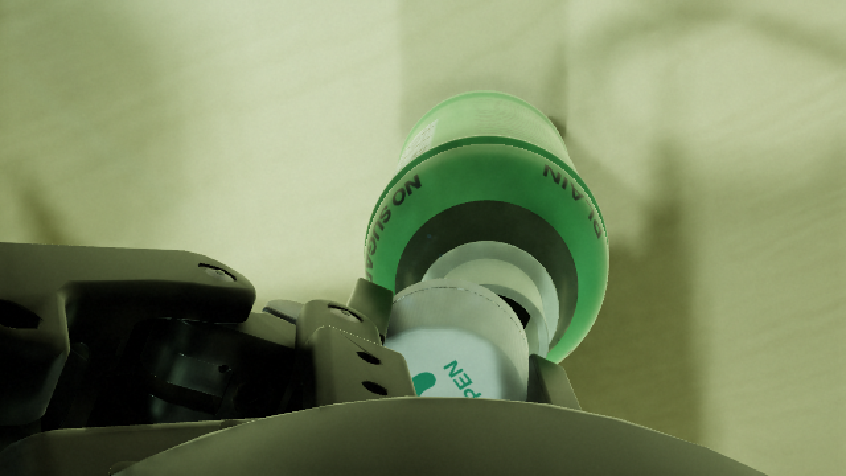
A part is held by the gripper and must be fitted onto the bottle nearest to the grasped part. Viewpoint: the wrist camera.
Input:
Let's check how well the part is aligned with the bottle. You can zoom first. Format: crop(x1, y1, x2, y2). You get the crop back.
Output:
crop(320, 106, 690, 476)
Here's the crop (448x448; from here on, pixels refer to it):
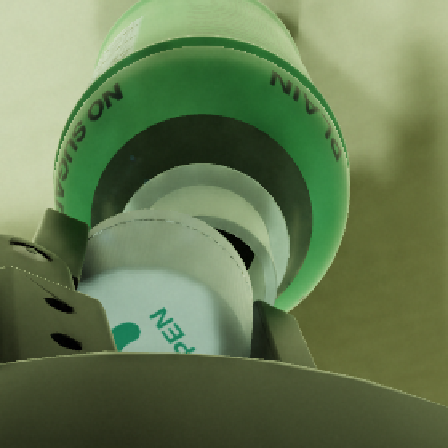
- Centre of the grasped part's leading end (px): [155, 298]
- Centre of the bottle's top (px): [202, 286]
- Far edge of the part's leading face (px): [153, 384]
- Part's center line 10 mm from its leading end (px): [150, 327]
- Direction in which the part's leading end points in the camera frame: [0.10, -0.32, 0.94]
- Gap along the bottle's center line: 13.5 mm
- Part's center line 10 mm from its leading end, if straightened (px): [152, 322]
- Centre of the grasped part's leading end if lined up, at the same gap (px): [203, 316]
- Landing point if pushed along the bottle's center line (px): [157, 269]
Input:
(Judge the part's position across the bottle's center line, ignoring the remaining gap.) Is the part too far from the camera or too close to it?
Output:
Too close to the camera, by 2.8 mm.
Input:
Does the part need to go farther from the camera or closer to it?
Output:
Farther from the camera, by 2.8 mm.
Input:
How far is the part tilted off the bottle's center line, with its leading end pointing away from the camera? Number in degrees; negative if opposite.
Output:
-5
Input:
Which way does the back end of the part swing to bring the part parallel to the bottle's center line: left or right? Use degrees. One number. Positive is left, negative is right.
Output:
-2
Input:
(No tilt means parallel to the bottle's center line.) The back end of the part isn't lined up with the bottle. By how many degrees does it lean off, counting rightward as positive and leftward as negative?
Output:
-2°
